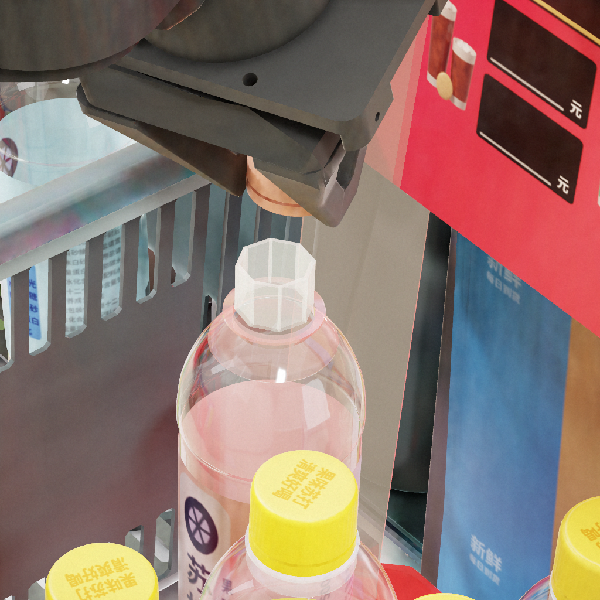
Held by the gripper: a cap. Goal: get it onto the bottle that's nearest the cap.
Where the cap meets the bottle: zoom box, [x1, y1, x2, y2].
[140, 120, 420, 400]
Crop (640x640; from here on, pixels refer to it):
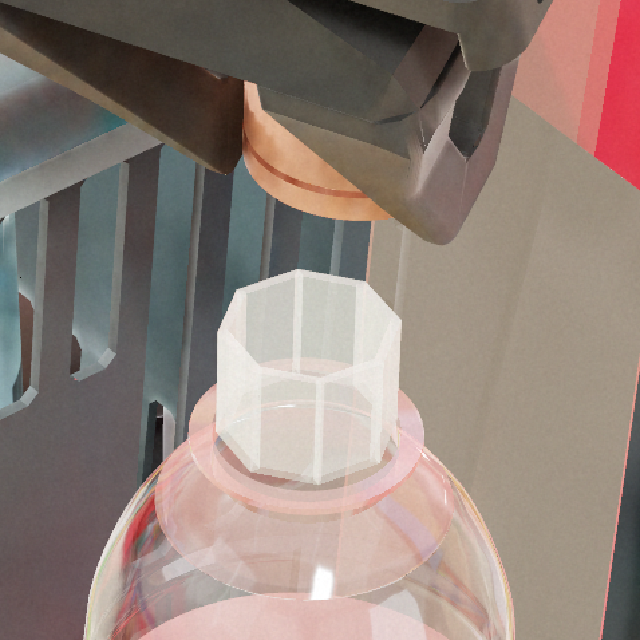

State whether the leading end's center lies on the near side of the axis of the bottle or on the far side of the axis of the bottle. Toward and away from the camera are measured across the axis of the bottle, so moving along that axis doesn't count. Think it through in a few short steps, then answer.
Leading end at (358, 149), bottle at (309, 326)
Gap along the axis ≈ 33.3 mm
Pushed straight on, it lands at (351, 352)
Its miss has a component of 24.6 px to the near side
Scale that way ≈ 4.78 px/mm
Offset = 24.6 / 4.78 = 5.1 mm
Final answer: near side

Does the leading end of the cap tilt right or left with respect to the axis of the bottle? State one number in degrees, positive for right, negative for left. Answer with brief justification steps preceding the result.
Leading end at (358, 149)
10 mm back along its center line: (360, 86)
If it were straight, that would be at (361, 86)
The difference has a component of 0.7 px left
At about 7.93 px/mm, that's 0.7 / 7.93 = 0.1 mm
Its upper end leans asin(0.1 / 10) = 1° that way, so its leading end points right
Final answer: 1

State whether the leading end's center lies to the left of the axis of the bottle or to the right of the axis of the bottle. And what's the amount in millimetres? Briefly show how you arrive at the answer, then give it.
Leading end at (358, 149), bottle at (309, 326)
Gap along the axis ≈ 33.3 mm
Pushed straight on, it lands at (351, 352)
Its miss has a component of 42.6 px right
Scale that way ≈ 7.61 px/mm
Offset = 42.6 / 7.61 = 5.6 mm
Final answer: 5.6 mm right
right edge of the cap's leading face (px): (475, 152)
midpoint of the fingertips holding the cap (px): (351, 166)
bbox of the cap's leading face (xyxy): [243, 81, 475, 220]
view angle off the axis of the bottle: 51°
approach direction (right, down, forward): [-0.03, 0.77, 0.64]
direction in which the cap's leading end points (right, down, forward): [-0.02, 0.77, 0.64]
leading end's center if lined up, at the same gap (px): (315, 123)
